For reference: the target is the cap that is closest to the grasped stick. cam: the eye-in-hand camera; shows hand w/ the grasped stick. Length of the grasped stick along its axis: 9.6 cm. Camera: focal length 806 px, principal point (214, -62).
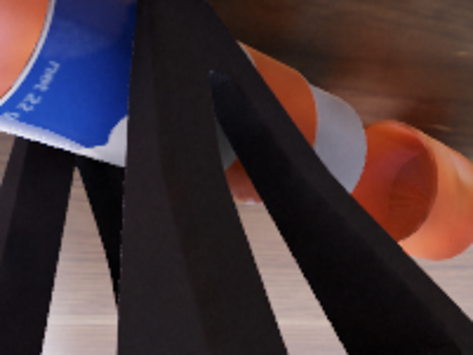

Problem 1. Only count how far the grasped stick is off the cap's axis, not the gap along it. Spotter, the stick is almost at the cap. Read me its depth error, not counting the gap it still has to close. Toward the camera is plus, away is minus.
-1.8 mm
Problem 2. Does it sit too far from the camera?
Yes.
